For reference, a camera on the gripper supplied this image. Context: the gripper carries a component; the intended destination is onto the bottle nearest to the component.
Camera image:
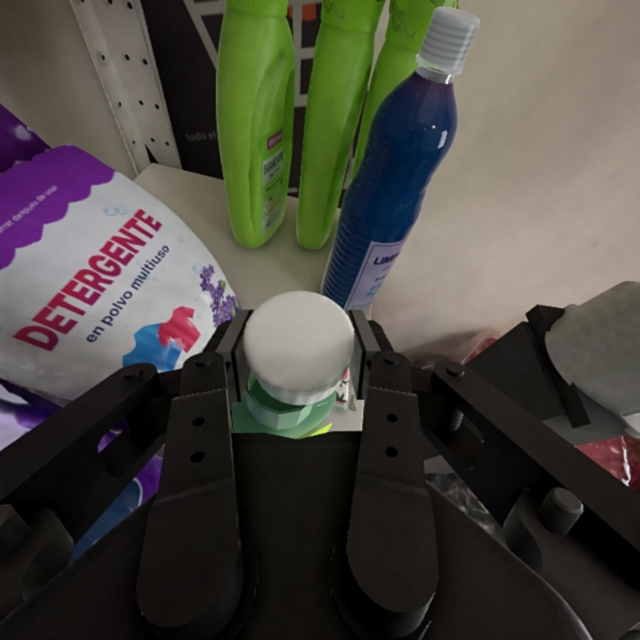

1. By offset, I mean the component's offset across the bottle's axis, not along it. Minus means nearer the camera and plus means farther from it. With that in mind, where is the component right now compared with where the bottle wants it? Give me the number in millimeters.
+5.6 mm
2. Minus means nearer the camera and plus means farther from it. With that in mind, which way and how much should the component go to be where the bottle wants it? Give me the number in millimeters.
-5.6 mm
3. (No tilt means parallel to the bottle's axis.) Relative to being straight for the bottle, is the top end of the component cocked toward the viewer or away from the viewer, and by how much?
Toward the viewer, 11°
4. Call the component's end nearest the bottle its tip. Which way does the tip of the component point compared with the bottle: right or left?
Right
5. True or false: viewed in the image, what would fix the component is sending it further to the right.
False
